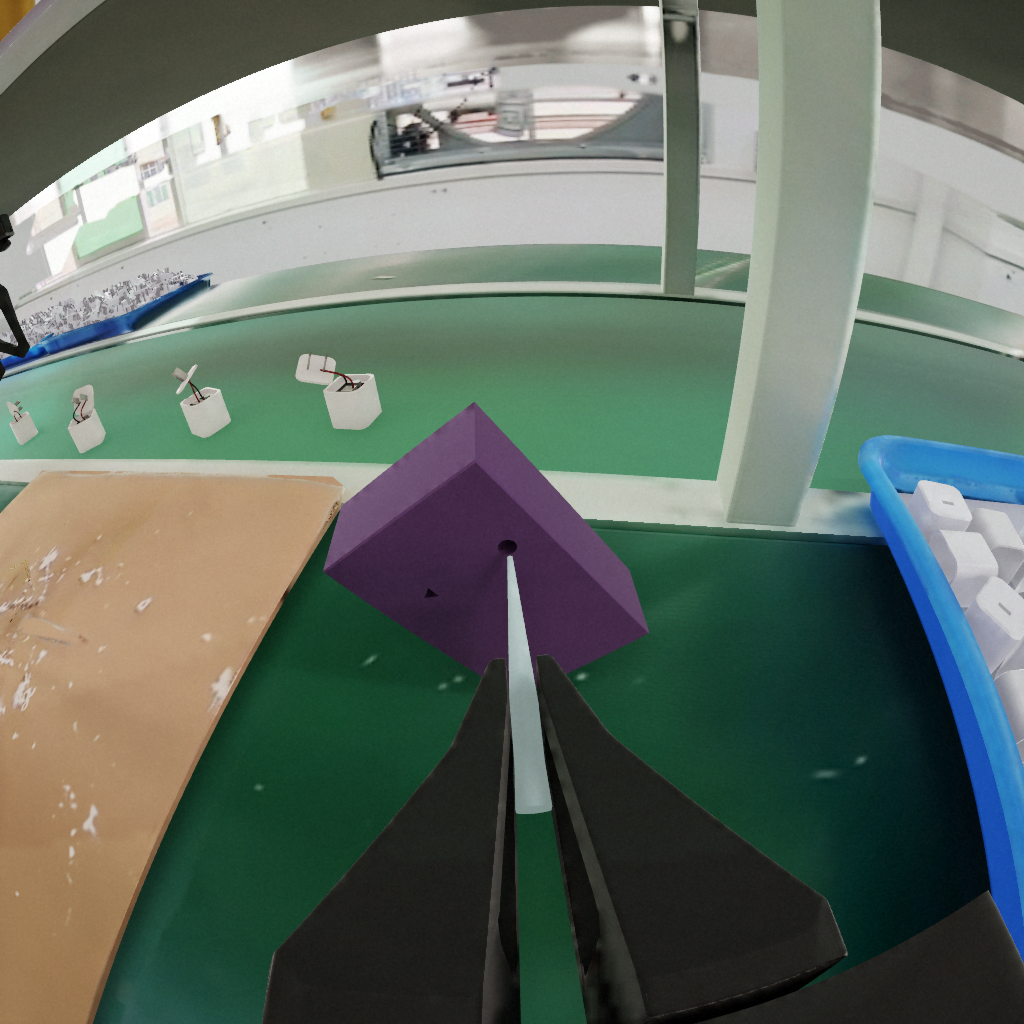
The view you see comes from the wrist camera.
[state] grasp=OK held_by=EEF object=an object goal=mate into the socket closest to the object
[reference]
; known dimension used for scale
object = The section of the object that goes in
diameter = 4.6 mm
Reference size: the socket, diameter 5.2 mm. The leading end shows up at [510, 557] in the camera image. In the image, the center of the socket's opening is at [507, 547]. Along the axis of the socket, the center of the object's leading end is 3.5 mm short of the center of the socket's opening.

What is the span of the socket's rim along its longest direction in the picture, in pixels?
20
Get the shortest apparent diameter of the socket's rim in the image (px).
14
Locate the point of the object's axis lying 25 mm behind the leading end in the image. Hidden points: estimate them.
[517, 640]
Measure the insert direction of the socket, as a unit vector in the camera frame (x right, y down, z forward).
[-0.07, -0.63, 0.77]
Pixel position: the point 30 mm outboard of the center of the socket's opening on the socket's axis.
[515, 637]
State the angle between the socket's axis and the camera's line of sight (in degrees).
43
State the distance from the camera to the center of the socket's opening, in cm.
13.7 cm
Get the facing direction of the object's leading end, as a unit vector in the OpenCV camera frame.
[-0.07, -0.71, 0.70]
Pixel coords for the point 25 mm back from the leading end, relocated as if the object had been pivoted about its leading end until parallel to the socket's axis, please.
[517, 633]
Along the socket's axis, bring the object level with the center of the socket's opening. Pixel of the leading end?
[509, 548]
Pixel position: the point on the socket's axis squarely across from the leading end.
[508, 556]
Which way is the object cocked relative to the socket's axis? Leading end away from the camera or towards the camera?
towards
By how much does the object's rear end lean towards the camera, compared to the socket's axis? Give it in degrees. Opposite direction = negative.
-7
